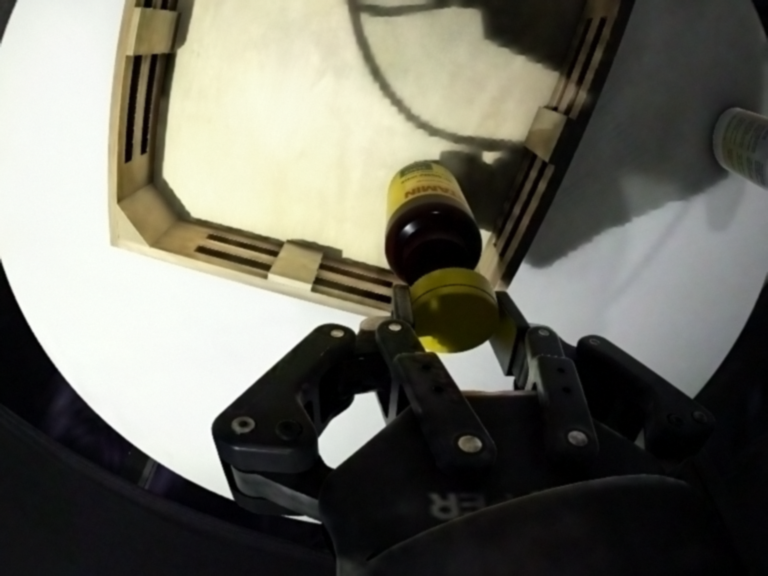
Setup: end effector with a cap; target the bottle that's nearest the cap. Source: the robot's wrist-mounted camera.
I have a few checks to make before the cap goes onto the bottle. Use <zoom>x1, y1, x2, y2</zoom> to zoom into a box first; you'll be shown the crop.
<zoom>330, 210, 520, 400</zoom>
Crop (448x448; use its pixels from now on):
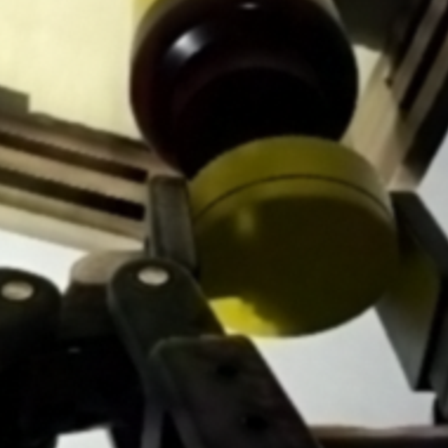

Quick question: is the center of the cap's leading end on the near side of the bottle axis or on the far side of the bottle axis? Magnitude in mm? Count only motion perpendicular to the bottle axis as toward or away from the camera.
8 mm to the far side

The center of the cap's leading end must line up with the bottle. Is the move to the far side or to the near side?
near side

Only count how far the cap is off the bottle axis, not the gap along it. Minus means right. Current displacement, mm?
-3 mm

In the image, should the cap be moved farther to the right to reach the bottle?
No

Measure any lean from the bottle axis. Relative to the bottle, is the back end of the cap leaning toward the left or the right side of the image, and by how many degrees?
Toward the left side, 3 degrees

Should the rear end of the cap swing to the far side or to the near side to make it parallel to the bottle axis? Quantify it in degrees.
10° to the near side
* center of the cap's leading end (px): [284, 216]
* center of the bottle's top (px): [254, 140]
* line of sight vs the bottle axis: 30°
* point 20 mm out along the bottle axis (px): [264, 195]
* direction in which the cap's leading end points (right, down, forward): [0.03, -0.69, 0.73]
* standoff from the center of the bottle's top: 17 mm
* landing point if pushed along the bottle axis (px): [274, 169]
